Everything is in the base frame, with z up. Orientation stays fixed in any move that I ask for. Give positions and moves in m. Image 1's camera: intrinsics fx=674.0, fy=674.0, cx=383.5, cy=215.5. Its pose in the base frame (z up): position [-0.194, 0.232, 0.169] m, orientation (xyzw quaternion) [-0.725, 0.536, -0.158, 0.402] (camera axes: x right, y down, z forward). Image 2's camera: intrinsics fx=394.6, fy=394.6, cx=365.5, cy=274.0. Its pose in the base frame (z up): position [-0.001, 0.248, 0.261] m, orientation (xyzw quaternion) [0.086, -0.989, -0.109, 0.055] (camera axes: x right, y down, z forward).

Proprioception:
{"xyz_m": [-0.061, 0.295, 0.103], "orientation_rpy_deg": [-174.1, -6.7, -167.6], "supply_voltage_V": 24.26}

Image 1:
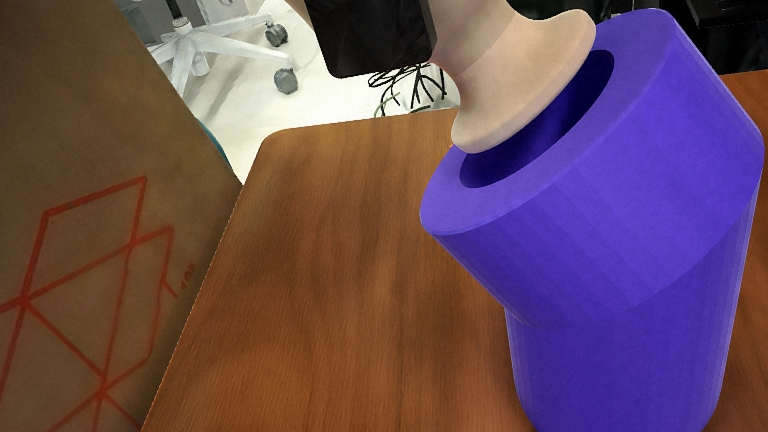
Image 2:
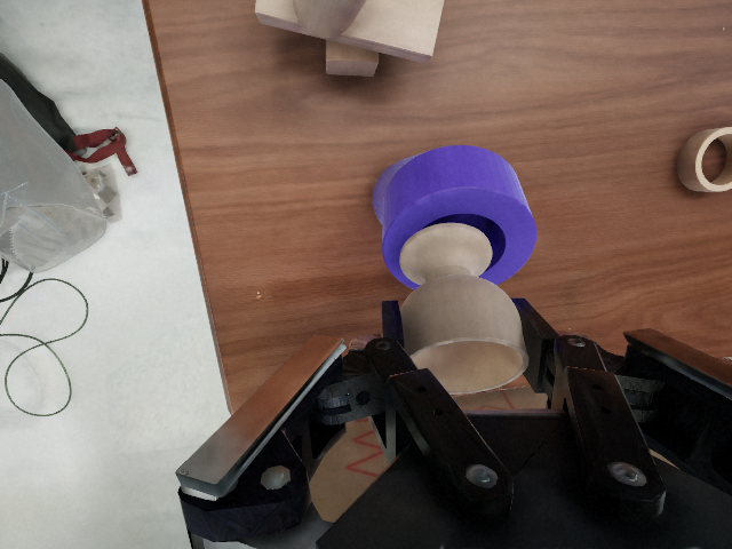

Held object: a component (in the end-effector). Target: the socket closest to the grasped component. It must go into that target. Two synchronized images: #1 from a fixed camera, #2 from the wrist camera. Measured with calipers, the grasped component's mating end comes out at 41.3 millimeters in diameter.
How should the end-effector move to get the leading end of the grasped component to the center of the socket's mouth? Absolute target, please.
[-0.068, 0.292, 0.100]
